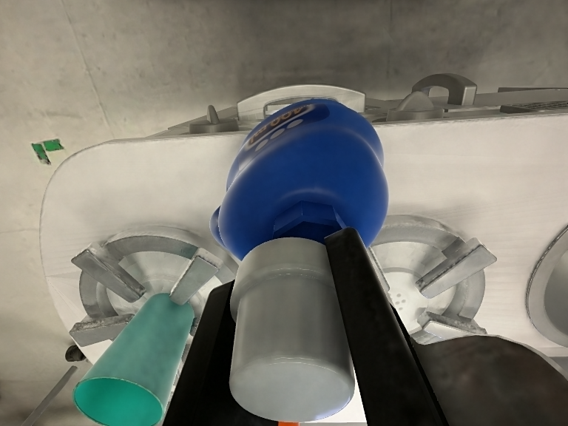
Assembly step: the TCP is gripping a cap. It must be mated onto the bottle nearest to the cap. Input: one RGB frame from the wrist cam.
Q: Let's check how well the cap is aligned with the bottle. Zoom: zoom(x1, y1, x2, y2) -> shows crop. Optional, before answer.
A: zoom(170, 136, 460, 426)
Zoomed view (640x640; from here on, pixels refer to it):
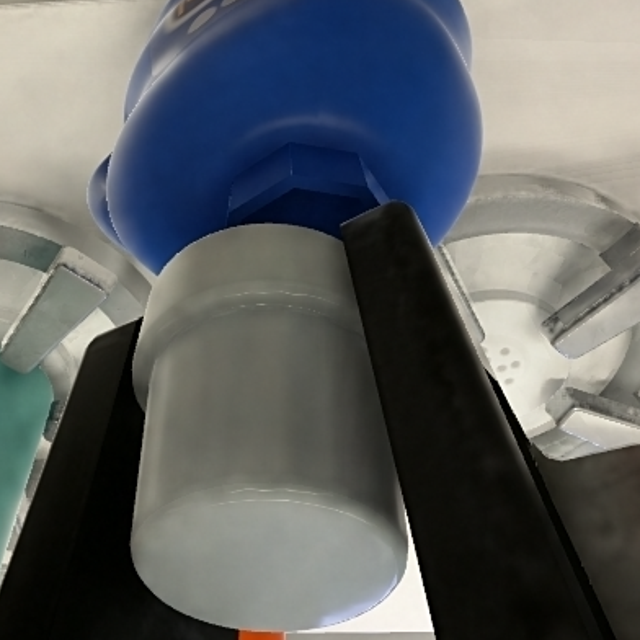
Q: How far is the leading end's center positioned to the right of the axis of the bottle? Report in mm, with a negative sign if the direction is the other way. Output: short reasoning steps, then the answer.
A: Leading end at (269, 319), bottle at (310, 258)
Gap along the axis ≈ 3.9 mm
Pushed straight on, it lands at (269, 296)
Its miss has a component of 42.9 px to the left
Scale that way ≈ 9.41 px/mm
Offset = 42.9 / 9.41 = 4.6 mm
=> -4.6
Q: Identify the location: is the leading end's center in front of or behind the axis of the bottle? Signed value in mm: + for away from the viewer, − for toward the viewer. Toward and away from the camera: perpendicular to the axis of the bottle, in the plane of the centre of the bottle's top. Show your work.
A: Leading end at (269, 319), bottle at (310, 258)
Gap along the axis ≈ 3.9 mm
Pushed straight on, it lands at (269, 296)
Its miss has a component of 36.6 px away from the viewer
Scale that way ≈ 7.77 px/mm
Offset = 36.6 / 7.77 = 4.7 mm
=> 4.7
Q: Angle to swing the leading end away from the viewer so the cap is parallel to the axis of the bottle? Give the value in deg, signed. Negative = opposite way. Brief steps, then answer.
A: If it were straight, the cap would be seen about 39° from end-on
It's seen about 45° from end-on
Its rear end leans 45 - 39 = 6° away from the viewer, so its leading end points toward the viewer
=> 6
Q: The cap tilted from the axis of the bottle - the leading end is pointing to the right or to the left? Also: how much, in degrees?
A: right, 1°
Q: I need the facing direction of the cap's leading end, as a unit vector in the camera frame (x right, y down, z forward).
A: [0.04, -0.51, 0.86]
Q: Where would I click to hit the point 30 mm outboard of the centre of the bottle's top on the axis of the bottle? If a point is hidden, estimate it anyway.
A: (343, 544)
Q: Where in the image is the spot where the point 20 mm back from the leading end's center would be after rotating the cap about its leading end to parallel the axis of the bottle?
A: (270, 502)
